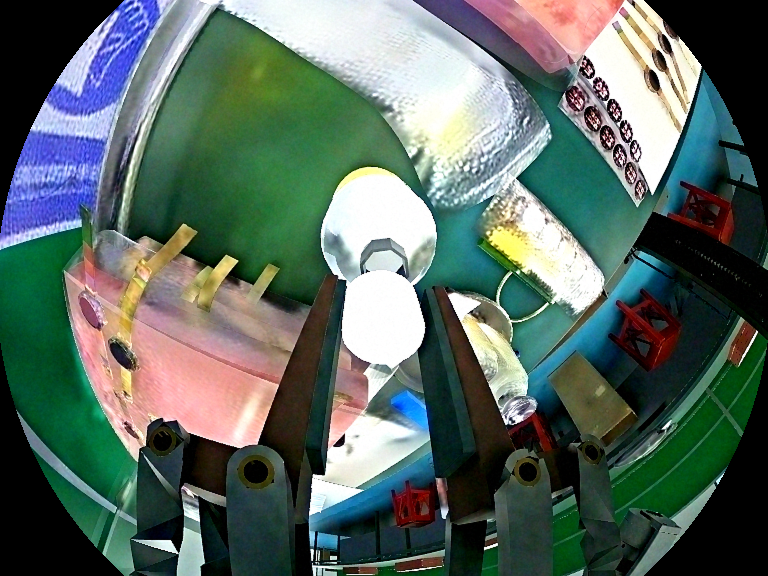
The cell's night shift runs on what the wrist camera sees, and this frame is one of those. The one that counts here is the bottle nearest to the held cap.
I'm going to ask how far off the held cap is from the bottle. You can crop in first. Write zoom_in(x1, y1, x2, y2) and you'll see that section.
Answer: zoom_in(320, 230, 450, 360)
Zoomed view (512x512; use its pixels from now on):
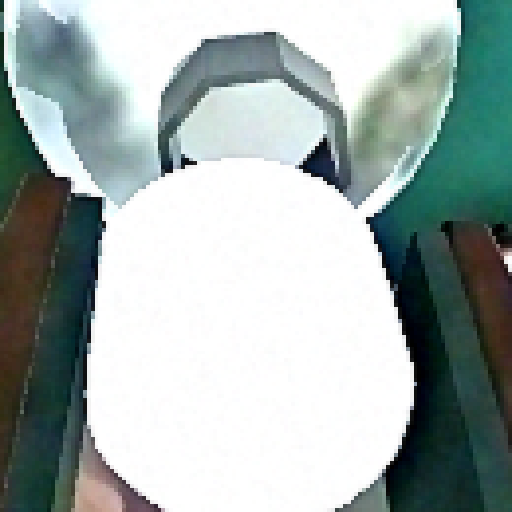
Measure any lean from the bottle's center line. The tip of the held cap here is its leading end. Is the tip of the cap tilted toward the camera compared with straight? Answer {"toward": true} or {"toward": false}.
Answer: {"toward": true}
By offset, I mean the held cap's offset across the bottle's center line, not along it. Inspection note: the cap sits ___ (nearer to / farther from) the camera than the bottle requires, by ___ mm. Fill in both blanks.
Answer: Farther from, 2.3 mm
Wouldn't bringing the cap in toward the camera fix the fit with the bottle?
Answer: Yes
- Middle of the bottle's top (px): (253, 160)
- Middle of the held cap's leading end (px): (237, 287)
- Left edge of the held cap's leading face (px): (93, 297)
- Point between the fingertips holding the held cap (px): (246, 305)
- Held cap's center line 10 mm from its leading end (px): (240, 352)
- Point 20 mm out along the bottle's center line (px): (262, 240)
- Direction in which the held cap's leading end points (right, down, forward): [-0.04, -0.54, 0.84]
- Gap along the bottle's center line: 24.8 mm
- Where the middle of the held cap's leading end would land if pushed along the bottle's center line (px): (230, 180)
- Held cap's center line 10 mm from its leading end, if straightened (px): (240, 344)
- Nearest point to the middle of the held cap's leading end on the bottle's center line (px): (265, 264)
